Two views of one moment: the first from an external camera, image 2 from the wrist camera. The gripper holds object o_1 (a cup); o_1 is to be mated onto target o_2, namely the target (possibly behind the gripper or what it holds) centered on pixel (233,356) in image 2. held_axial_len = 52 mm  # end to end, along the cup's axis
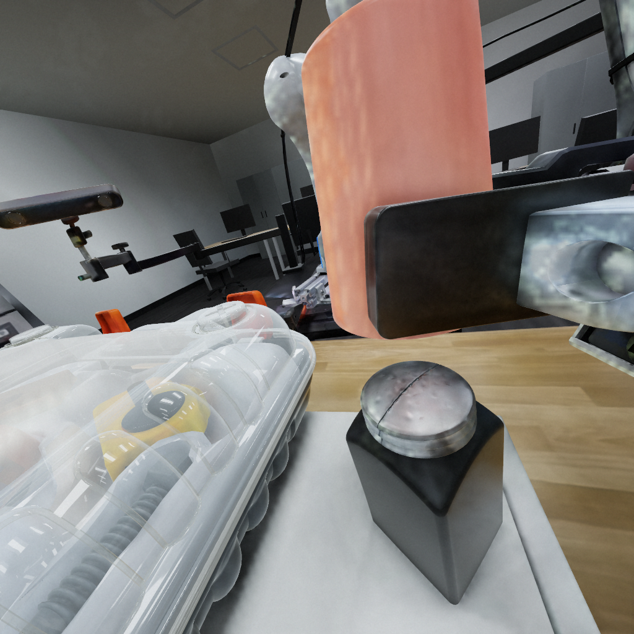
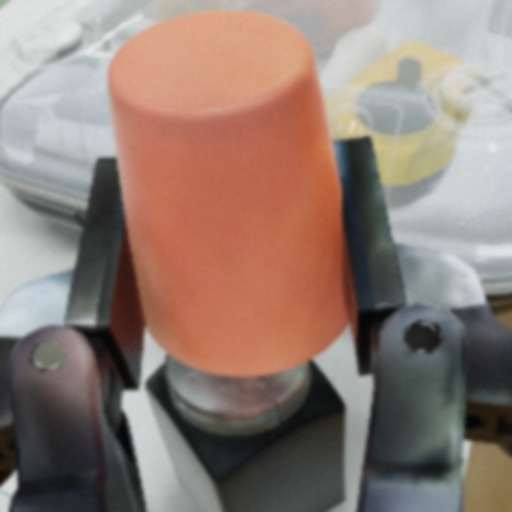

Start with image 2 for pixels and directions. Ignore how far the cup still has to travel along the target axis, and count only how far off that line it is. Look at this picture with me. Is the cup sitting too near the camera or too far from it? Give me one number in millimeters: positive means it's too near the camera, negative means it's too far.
+3 mm
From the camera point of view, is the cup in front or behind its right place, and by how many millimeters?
In front, 3 mm
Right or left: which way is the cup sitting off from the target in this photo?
right
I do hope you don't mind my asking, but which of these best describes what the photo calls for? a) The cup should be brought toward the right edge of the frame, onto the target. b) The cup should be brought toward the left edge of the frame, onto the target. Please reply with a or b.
b
